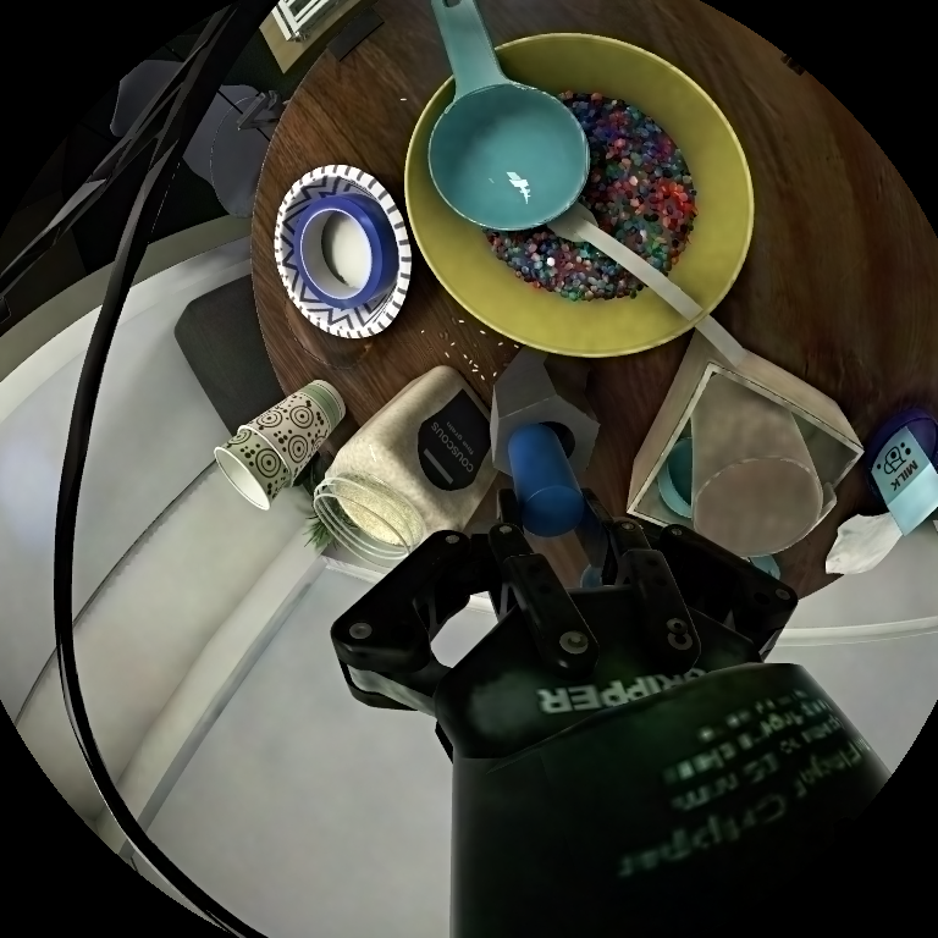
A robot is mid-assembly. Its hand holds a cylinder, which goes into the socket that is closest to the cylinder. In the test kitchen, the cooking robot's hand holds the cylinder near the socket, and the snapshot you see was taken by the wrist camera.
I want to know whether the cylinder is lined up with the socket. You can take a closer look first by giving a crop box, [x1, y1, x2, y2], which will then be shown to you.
[460, 380, 640, 560]
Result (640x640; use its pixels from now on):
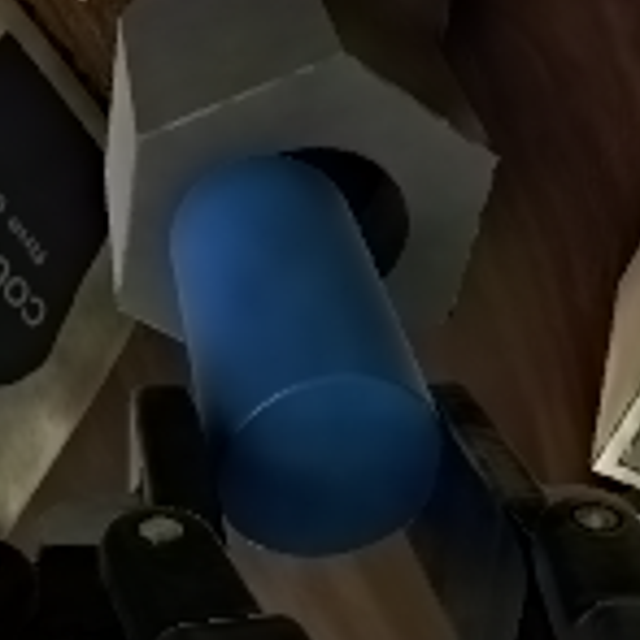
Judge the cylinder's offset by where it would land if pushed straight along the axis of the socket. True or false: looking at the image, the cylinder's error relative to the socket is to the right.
False
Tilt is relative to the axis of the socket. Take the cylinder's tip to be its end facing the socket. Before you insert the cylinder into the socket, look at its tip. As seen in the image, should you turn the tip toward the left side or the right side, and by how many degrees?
The right side, 2 degrees
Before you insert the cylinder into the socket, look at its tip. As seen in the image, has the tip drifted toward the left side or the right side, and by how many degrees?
The left side, 2 degrees
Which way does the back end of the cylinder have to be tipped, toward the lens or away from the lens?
Away from the lens
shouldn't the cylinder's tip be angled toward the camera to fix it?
yes
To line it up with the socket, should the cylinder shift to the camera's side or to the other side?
the other side
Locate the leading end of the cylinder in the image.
(261, 235)
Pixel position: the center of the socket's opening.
(306, 236)
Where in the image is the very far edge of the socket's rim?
(326, 312)
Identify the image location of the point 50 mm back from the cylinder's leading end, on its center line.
(319, 427)
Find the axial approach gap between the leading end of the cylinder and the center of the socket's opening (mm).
1.9 mm
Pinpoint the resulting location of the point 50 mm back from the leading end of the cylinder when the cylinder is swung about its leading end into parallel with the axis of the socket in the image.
(314, 461)
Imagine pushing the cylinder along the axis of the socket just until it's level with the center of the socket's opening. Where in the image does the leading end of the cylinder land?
(259, 229)
